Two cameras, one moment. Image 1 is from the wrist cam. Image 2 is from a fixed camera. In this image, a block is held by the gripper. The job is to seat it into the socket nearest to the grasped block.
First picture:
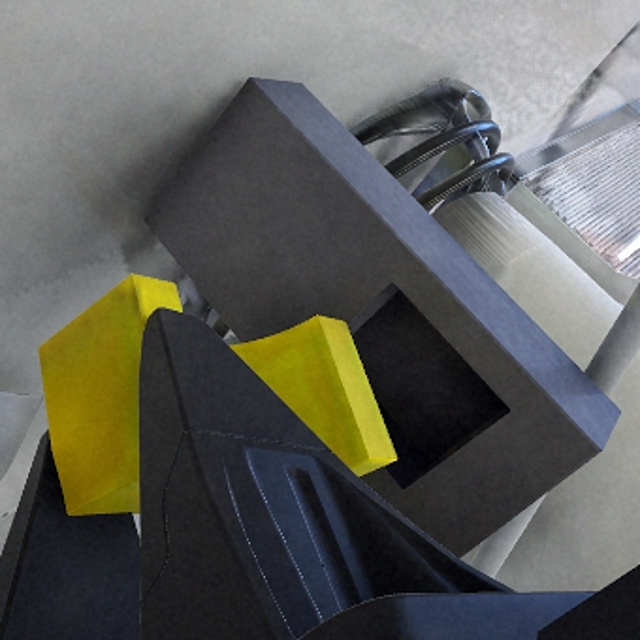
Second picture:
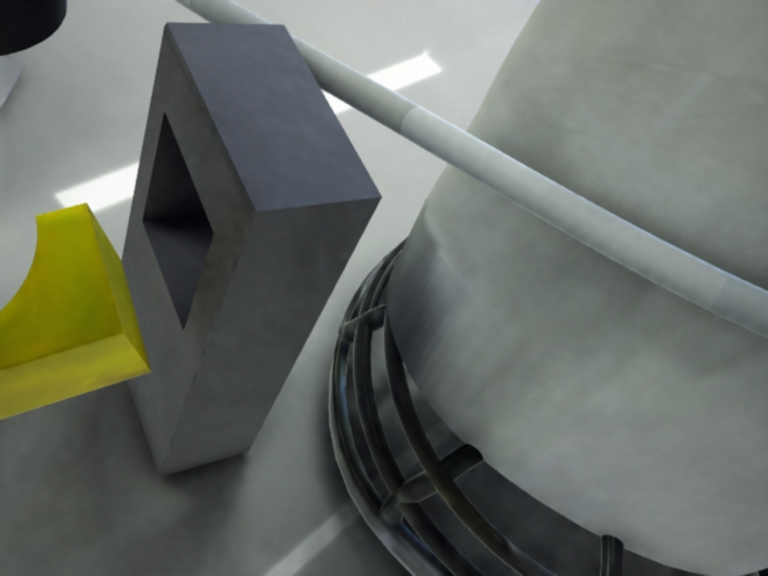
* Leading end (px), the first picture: x=321, y=413
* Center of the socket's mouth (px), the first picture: x=399, y=387
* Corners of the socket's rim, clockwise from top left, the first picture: x=390, y=278, x=510, y=409, x=407, y=495, x=302, y=367
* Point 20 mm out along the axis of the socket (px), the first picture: x=362, y=413
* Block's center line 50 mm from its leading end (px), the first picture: x=149, y=398
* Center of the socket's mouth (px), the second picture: x=174, y=225
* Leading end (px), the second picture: x=122, y=292
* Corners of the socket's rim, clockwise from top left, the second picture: x=164, y=111, x=215, y=228, x=183, y=331, x=141, y=222
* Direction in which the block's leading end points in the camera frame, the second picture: [0.94, -0.29, 0.20]
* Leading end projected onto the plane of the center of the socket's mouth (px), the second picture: x=185, y=282
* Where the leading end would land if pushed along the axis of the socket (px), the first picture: x=349, y=395
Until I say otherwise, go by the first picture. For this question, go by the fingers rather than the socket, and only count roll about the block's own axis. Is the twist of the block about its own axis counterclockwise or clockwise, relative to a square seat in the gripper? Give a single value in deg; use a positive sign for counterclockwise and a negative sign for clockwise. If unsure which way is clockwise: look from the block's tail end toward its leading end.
-10
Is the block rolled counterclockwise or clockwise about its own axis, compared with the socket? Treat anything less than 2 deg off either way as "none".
Clockwise
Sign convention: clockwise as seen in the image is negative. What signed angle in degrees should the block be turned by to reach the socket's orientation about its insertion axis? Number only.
11
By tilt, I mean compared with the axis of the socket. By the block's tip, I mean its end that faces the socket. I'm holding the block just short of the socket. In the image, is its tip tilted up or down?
Down
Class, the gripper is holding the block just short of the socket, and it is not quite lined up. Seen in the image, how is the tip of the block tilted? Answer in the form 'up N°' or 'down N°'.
down 17°
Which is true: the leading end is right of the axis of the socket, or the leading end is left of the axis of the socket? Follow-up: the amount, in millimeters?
Left, 12.4 mm
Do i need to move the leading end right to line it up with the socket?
Yes
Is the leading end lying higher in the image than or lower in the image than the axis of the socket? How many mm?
Lower, 4.2 mm
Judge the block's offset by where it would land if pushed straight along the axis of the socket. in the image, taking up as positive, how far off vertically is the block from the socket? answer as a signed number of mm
-4.2 mm
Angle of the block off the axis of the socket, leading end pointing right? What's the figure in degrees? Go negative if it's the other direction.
12
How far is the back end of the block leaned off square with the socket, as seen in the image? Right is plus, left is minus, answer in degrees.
-12°
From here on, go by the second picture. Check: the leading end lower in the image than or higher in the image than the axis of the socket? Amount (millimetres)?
Lower, 13.0 mm
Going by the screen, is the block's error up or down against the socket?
The error is down on the screen.
